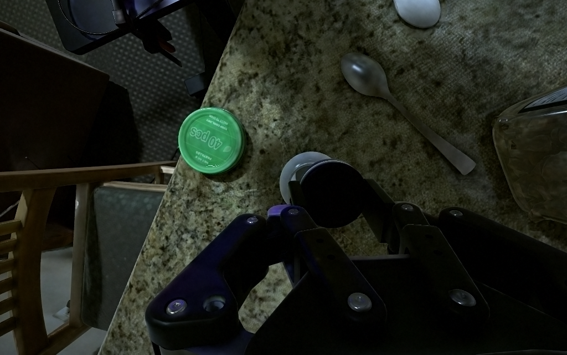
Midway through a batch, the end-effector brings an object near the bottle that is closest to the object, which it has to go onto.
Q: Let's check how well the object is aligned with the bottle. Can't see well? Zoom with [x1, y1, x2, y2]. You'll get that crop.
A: [260, 130, 380, 250]
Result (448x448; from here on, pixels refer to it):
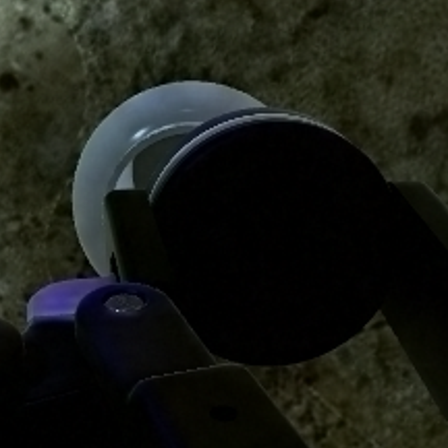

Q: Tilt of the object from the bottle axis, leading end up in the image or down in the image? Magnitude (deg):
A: up, 9°

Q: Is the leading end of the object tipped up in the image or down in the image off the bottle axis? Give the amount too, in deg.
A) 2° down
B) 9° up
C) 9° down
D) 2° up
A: B

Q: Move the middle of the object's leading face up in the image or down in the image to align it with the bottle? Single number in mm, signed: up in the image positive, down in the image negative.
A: -1.0

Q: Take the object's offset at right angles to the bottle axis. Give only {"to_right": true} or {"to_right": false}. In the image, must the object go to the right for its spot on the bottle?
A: {"to_right": false}

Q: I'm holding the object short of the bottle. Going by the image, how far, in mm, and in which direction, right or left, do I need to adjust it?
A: 10.6 mm, left

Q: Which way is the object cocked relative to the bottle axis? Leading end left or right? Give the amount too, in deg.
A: left, 7°

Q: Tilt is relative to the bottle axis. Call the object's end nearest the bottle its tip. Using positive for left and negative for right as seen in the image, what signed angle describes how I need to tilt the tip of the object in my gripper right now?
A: -7°
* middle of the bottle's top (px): (192, 214)
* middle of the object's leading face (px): (258, 224)
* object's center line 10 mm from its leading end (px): (270, 242)
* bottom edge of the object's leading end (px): (252, 336)
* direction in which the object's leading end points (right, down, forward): [-0.03, -0.23, 0.97]

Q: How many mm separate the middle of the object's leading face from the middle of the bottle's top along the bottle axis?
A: Can't tell exactly when looking along the axis: roughly 12 to 32 mm. A look from the side would help.
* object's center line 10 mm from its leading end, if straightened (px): (263, 233)
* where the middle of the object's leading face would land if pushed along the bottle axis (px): (249, 209)
